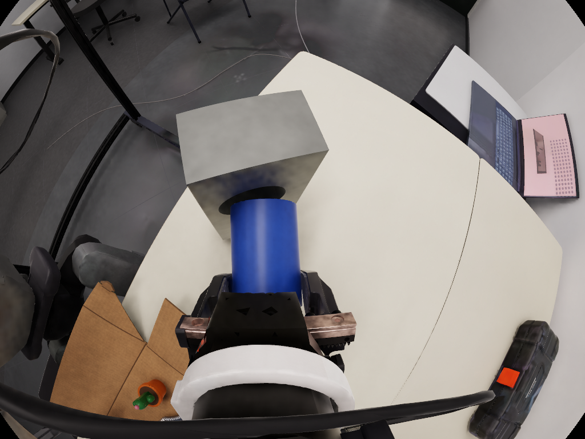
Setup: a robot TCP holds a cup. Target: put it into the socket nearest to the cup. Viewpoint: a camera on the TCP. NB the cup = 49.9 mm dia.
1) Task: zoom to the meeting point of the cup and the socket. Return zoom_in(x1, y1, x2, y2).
zoom_in(170, 170, 350, 350)
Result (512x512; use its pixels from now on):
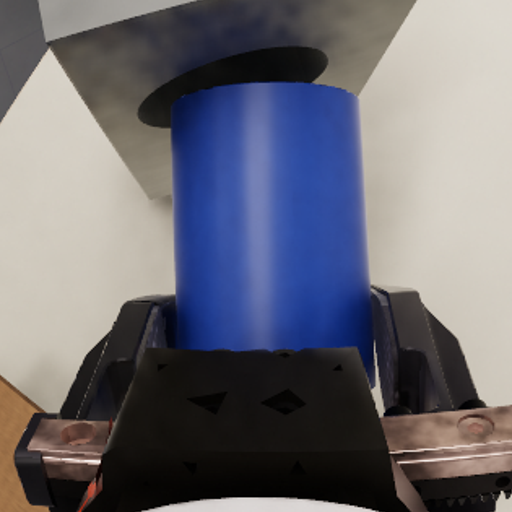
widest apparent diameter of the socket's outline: 199 px
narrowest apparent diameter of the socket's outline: 60 px
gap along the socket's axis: 6.8 mm
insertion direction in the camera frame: [-0.32, -0.93, 0.18]
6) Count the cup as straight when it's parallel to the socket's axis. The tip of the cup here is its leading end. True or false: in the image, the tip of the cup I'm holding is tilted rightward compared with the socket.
True
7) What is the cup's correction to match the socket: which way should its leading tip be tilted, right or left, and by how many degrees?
Left, 15.3 degrees
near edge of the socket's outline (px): [221, 58]
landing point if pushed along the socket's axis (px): [258, 83]
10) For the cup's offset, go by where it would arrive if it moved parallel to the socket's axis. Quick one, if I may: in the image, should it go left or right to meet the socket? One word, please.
left
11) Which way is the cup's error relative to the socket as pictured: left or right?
Right
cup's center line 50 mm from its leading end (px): [273, 297]
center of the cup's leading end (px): [265, 106]
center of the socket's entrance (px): [233, 90]
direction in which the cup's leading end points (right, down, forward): [-0.06, -0.98, 0.17]
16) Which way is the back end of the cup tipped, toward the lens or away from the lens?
Away from the lens
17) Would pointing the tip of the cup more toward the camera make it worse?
Yes
